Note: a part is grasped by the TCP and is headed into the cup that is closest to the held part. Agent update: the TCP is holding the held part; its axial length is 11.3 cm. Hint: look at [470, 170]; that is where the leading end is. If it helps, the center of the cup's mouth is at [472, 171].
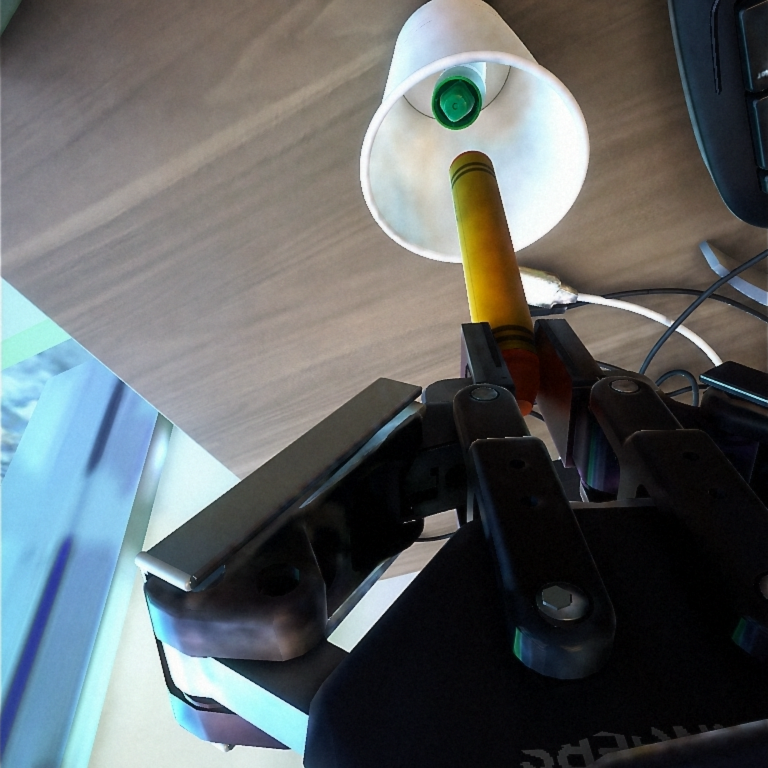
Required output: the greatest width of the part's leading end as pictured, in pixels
45
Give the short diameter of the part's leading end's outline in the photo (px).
39
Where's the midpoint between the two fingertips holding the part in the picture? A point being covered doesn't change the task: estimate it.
[509, 354]
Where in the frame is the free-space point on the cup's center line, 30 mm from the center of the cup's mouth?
[481, 215]
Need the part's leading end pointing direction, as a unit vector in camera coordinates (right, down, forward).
[-0.01, -0.73, 0.68]
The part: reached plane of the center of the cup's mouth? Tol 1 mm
no
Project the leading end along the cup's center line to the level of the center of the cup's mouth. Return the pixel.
[465, 145]
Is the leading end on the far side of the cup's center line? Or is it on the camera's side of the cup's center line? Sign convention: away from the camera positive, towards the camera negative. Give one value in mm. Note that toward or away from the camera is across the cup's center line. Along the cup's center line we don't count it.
-11.7
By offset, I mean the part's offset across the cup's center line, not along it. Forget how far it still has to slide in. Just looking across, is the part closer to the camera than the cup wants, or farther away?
closer
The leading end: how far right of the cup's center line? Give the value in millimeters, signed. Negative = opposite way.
-0.6
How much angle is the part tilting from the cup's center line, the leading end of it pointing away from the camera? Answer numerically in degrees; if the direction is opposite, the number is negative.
1
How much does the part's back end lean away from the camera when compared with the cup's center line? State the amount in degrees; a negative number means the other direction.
-1
